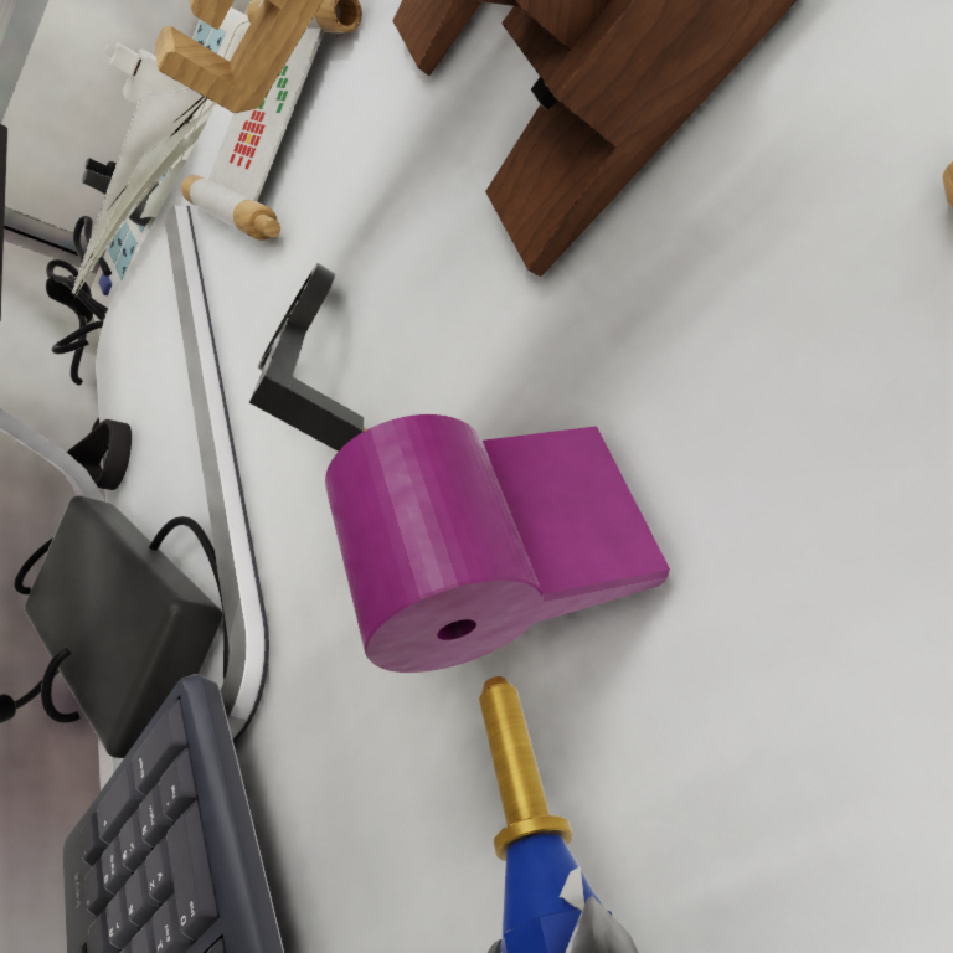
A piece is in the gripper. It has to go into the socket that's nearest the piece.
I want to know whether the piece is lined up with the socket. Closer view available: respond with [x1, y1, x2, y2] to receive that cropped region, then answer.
[370, 570, 630, 830]
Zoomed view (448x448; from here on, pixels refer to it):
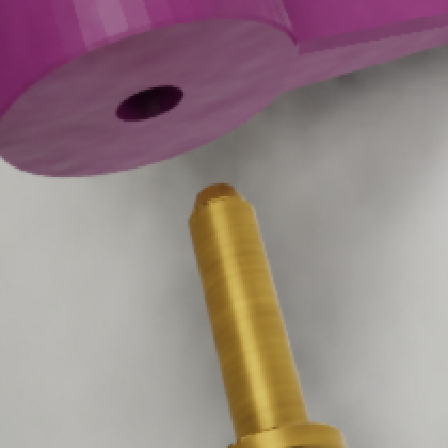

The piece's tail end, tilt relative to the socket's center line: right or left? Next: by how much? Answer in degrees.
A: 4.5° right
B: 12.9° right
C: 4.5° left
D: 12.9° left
C

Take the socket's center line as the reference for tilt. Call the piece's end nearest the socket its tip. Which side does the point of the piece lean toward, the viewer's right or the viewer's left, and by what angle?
The viewer's right, 4.5°
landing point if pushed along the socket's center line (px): [184, 99]

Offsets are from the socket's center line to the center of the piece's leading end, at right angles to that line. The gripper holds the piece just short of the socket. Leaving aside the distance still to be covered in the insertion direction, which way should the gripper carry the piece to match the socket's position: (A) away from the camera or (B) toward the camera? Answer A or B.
B
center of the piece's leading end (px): [215, 192]
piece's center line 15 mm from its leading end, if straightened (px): [256, 315]

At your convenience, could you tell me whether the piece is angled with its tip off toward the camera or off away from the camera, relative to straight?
Away

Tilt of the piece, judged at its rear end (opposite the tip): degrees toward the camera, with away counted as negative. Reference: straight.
9.9°
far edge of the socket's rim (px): [154, 117]
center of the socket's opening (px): [149, 103]
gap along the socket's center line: 12.5 mm
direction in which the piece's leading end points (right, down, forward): [-0.20, -0.70, 0.69]
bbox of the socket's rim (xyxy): [115, 85, 183, 121]

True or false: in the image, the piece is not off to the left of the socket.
True

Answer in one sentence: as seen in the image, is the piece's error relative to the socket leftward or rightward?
Its error is rightward.
